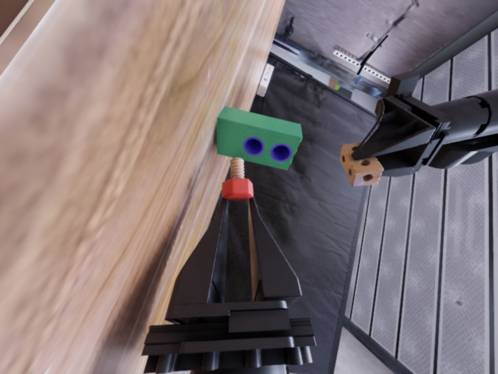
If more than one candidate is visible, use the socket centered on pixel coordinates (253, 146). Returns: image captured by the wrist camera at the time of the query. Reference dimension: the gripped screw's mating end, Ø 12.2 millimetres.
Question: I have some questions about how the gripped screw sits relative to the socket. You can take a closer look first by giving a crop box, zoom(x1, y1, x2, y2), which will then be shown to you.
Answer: zoom(180, 120, 280, 220)
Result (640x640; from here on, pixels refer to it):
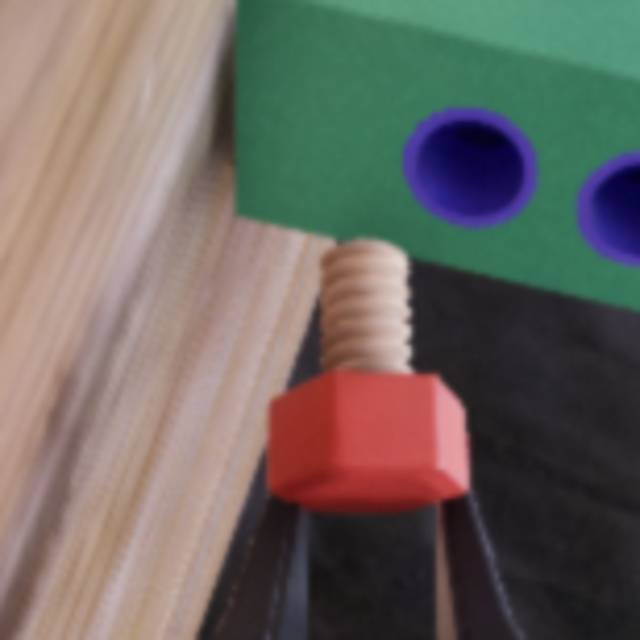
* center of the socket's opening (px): [470, 170]
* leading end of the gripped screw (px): [363, 256]
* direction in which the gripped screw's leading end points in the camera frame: [-0.05, -0.95, 0.31]
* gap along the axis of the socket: 22.2 mm
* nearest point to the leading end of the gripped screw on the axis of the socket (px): [446, 259]
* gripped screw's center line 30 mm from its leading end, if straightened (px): [308, 410]
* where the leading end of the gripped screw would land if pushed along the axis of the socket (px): [395, 169]

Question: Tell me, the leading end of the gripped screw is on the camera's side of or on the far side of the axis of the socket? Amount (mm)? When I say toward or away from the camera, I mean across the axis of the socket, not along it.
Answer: far side, 4.1 mm

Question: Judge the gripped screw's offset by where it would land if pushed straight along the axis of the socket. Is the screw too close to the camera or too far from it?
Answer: Too far

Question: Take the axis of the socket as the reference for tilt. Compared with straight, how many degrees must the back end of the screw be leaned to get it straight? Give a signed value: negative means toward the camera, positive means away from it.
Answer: -21.6°

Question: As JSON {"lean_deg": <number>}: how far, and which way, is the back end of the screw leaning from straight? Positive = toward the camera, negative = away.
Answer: {"lean_deg": -21.6}

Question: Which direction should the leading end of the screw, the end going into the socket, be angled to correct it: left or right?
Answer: right

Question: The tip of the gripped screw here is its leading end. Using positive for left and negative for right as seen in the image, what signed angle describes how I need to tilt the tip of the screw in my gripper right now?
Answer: -17.5°
